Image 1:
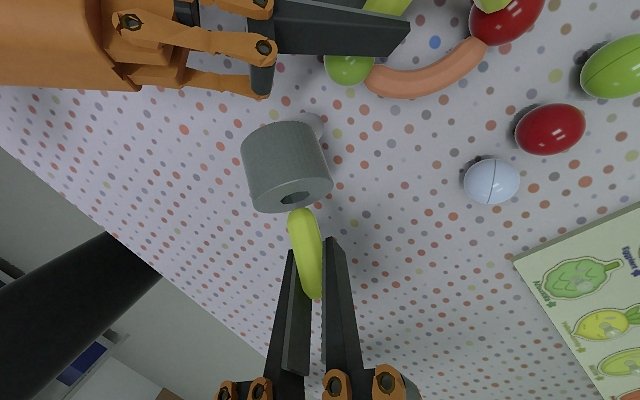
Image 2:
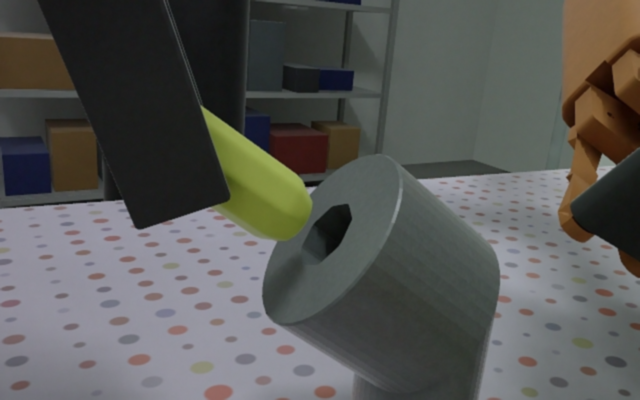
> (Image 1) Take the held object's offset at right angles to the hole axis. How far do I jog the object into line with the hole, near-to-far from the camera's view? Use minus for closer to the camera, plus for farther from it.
-2 mm

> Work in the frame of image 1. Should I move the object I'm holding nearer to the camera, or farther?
I should move it nearer.

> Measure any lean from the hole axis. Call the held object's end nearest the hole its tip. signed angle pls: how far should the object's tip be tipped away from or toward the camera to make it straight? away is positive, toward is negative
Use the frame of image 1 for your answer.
+3°

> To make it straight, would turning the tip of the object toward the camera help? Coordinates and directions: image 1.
No

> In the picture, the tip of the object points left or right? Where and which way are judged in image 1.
right

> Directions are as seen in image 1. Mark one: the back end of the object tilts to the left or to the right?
left
